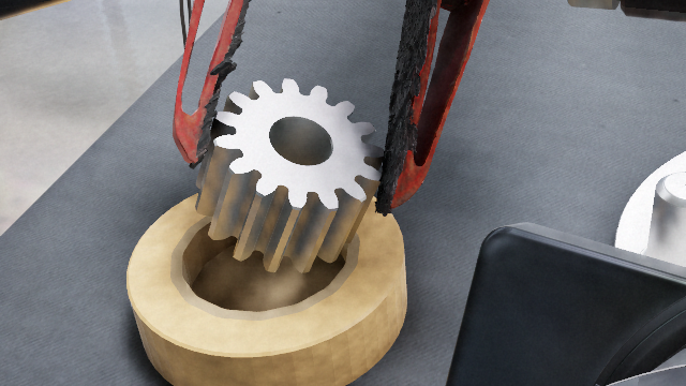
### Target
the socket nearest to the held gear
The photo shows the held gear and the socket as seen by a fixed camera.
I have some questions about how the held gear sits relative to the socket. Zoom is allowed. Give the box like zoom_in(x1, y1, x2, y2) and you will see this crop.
zoom_in(160, 76, 470, 386)
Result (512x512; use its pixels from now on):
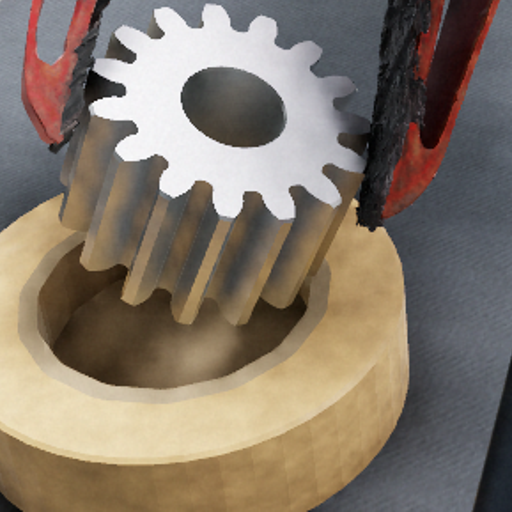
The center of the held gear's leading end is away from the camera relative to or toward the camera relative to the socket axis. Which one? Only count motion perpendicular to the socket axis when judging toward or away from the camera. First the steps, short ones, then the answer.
Lower end at [192, 215], socket at [173, 291]
Gap along the axis ≈ 11.7 mm
Pushed straight in, it lands at [201, 272]
Its miss has a component of 14.1 px away from the camera
Scale that way ≈ 4.01 px/mm
Offset = 14.1 / 4.01 = 3.5 mm
Answer: away
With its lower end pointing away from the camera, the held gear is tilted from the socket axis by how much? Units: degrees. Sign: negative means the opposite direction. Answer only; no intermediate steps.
16
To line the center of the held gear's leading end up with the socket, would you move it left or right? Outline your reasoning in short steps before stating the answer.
Lower end at [192, 215], socket at [173, 291]
Gap along the axis ≈ 11.7 mm
Pushed straight in, it lands at [201, 272]
Its miss has a component of 30.8 px right
Scale that way ≈ 6.33 px/mm
Offset = 30.8 / 6.33 = 4.9 mm
Answer: left
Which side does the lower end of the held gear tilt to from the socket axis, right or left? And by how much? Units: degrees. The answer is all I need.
left, 19°
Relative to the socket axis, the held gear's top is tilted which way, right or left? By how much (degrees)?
right, 19°
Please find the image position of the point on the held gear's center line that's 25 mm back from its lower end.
[233, 107]
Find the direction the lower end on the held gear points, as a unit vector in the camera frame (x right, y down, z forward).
[-0.29, 0.63, 0.72]
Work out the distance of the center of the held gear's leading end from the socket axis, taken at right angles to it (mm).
6.0 mm
